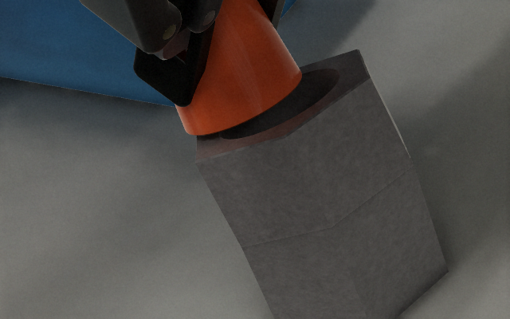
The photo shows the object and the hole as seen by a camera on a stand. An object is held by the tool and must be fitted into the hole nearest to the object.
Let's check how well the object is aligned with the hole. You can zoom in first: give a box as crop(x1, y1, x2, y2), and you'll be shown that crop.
crop(80, 0, 360, 280)
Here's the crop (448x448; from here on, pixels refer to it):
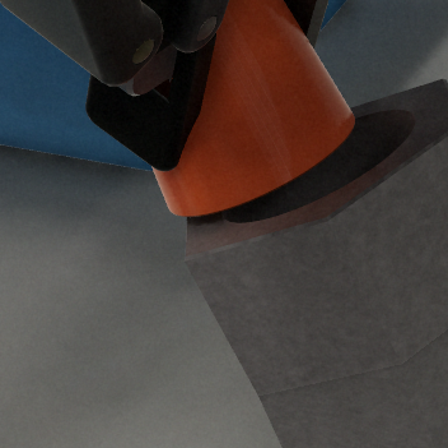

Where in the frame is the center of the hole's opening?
(317, 165)

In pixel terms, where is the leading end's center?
(261, 163)

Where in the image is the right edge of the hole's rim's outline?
(413, 114)

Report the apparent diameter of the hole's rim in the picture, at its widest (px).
216

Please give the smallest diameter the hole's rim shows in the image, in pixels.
59

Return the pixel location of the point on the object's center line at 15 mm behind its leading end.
(228, 97)

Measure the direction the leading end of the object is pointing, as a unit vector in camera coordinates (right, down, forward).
[0.43, 0.84, 0.32]

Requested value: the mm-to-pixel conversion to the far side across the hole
1.4

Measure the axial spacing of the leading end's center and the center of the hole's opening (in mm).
2

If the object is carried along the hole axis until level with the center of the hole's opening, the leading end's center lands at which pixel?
(267, 173)

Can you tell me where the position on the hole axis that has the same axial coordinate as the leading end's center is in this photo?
(312, 155)

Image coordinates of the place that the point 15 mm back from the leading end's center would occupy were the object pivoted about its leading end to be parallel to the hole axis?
(227, 97)

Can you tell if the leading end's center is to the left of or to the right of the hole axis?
left

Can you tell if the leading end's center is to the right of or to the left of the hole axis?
left

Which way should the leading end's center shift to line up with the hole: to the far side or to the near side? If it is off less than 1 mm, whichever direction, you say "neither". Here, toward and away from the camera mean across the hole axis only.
near side

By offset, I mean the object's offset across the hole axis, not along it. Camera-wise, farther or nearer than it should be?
Farther

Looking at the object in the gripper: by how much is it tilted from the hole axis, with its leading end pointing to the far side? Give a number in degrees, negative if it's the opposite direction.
+1

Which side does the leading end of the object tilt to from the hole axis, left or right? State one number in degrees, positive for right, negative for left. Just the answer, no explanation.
-1
